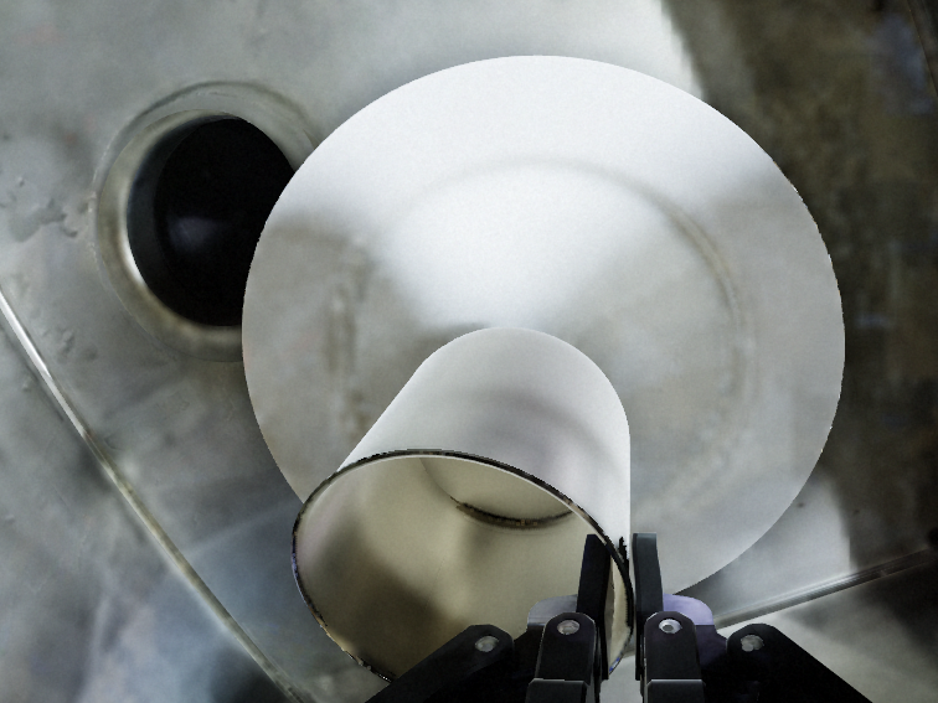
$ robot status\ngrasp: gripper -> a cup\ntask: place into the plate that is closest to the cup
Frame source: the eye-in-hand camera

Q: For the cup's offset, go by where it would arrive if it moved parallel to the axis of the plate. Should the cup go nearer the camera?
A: Yes

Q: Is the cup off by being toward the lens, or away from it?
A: Away from the lens, 13.5 mm.

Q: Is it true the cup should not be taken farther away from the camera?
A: Yes

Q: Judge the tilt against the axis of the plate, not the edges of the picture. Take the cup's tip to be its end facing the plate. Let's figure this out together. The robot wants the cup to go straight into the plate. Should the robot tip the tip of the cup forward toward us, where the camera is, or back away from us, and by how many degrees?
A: Back away from us, 7 degrees.
